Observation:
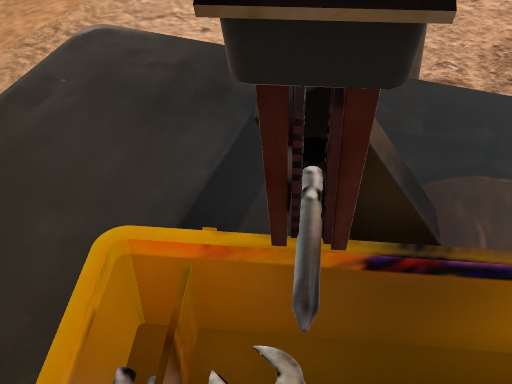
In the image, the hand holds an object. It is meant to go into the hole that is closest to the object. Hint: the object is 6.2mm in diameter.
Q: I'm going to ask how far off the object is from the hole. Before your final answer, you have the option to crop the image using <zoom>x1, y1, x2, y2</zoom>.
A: <zoom>240, 70, 420, 250</zoom>
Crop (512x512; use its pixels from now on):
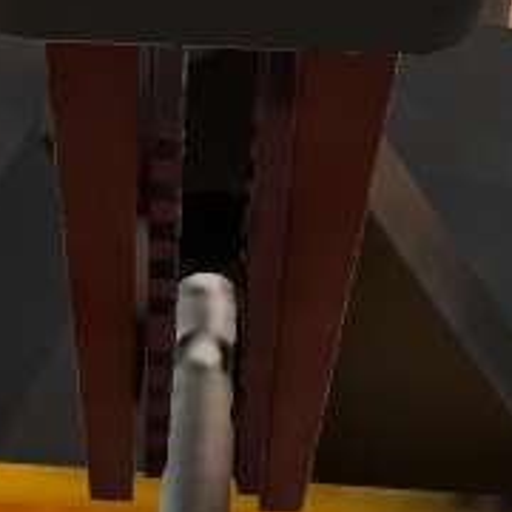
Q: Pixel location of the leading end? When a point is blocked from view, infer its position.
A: (206, 294)
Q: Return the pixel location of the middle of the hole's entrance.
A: (210, 229)
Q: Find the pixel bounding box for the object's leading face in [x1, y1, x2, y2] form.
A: [175, 270, 237, 317]
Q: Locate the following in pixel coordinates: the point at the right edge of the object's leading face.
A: (237, 295)
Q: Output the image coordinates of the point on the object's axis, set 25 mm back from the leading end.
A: (196, 477)
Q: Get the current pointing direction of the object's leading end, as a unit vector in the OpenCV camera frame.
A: [0.10, -0.68, 0.72]
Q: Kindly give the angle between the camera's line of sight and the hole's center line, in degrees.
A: 39.0°
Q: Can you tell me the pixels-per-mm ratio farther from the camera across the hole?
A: 7.7
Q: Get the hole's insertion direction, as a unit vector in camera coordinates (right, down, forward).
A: [0.10, -0.68, 0.73]
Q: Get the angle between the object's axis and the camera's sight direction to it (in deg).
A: 41.4°
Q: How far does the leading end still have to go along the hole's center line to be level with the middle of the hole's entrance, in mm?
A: 5.2 mm
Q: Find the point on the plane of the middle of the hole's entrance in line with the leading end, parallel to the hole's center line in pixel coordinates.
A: (207, 261)
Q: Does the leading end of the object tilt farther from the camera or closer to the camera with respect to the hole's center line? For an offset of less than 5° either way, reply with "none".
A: none
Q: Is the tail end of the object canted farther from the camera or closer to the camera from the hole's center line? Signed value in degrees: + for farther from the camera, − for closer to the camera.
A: 0.2
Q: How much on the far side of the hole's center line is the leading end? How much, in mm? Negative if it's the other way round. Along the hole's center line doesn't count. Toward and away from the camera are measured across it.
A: 4.2
